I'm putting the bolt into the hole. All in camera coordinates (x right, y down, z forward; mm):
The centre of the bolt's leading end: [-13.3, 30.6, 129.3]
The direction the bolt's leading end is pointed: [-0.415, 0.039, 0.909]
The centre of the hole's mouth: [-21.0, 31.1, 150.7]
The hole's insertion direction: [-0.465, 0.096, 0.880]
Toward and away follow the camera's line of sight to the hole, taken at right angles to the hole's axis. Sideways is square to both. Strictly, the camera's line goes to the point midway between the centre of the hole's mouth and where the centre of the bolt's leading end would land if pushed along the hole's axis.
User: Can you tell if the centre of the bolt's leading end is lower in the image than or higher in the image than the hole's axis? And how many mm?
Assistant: lower, 2.6 mm
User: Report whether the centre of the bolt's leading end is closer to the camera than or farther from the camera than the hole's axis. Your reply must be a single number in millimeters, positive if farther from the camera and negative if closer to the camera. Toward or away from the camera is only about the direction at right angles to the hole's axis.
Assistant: -2.5
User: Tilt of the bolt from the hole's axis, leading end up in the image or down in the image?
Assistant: up
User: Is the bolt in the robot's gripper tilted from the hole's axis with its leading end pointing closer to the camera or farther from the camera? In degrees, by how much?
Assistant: farther, 2.0 degrees
